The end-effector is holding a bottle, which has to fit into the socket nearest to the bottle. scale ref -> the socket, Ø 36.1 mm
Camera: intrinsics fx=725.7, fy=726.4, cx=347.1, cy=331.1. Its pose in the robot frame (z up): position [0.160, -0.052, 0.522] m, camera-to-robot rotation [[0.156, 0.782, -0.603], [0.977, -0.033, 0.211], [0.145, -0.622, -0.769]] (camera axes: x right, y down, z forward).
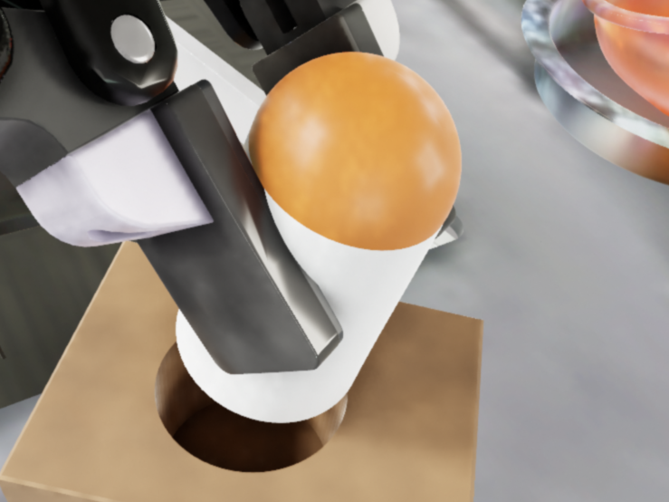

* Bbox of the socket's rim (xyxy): [154, 313, 347, 472]
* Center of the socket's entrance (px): [253, 386]
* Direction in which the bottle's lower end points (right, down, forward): [-0.33, 0.52, 0.79]
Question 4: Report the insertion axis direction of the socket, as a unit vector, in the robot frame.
[0.00, 0.00, -1.00]
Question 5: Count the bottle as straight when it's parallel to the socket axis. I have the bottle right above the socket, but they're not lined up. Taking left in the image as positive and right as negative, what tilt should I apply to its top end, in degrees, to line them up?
11°
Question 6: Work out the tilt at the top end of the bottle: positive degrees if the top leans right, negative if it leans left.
+11°
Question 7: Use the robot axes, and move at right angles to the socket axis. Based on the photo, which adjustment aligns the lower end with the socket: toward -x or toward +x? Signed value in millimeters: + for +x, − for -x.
+5.1
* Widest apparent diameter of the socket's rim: 193 px
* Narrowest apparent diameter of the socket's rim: 158 px
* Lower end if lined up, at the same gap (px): [255, 361]
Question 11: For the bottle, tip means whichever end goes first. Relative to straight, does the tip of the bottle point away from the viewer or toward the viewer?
away
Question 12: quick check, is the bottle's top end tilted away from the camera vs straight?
no
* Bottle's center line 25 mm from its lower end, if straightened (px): [279, 242]
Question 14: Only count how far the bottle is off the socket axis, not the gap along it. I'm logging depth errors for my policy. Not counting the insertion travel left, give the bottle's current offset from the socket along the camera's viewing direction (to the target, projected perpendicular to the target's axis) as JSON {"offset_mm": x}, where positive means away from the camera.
{"offset_mm": 5.6}
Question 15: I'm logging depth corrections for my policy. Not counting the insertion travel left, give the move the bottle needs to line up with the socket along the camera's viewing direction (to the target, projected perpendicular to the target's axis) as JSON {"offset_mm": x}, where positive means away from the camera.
{"offset_mm": -5.6}
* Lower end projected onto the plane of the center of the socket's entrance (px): [267, 363]
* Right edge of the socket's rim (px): [347, 393]
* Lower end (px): [270, 339]
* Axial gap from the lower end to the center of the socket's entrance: 7.8 mm
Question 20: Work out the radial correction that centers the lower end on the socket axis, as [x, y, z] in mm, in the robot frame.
[5.1, -3.2, 0.0]
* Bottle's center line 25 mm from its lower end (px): [309, 258]
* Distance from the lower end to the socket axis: 6.0 mm
